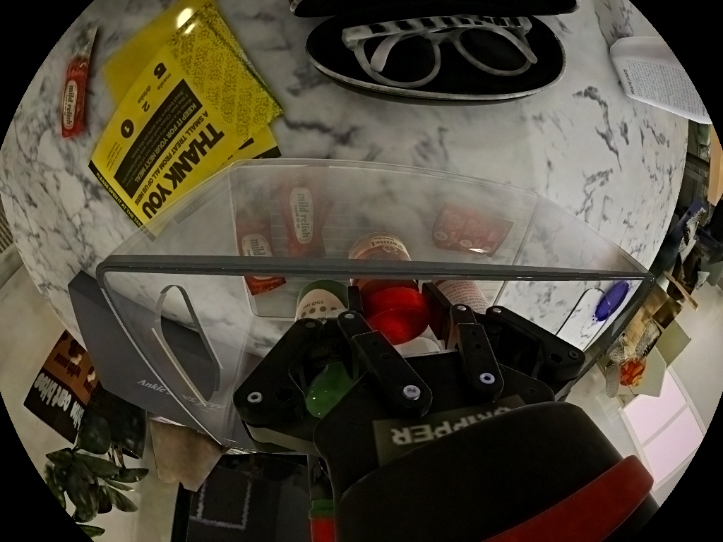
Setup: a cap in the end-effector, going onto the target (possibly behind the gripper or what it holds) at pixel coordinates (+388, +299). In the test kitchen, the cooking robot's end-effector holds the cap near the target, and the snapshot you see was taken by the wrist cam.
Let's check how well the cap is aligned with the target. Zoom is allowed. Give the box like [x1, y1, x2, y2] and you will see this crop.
[330, 250, 440, 360]
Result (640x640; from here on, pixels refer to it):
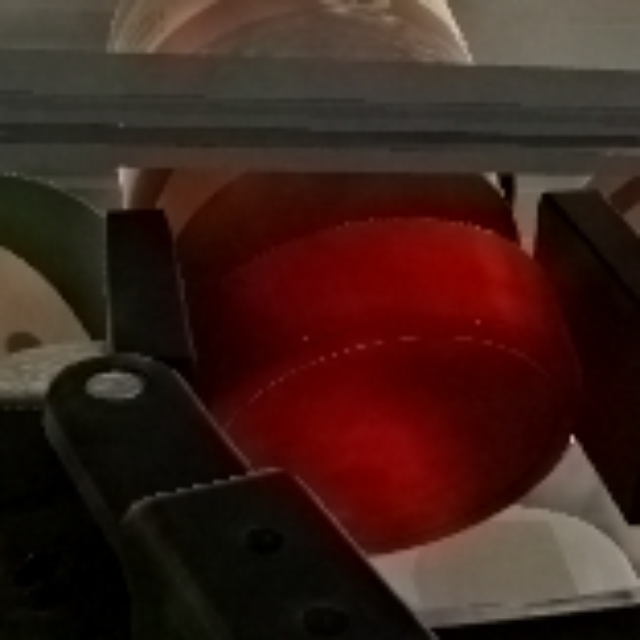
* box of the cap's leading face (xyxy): [160, 216, 558, 474]
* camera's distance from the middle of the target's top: 16.4 cm
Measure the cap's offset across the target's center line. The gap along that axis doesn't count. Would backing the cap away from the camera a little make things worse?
Yes
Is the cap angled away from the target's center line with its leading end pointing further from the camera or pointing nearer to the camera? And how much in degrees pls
nearer, 6.8 degrees
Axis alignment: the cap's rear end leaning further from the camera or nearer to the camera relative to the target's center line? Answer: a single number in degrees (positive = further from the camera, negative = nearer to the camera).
6.8
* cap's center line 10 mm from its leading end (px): x=381, y=431
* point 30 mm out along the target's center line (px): x=399, y=499
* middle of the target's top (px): x=342, y=286
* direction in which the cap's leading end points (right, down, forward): [-0.12, -0.67, 0.73]
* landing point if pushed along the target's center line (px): x=357, y=338
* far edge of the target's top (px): x=374, y=406
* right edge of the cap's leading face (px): x=558, y=304
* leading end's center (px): x=362, y=358
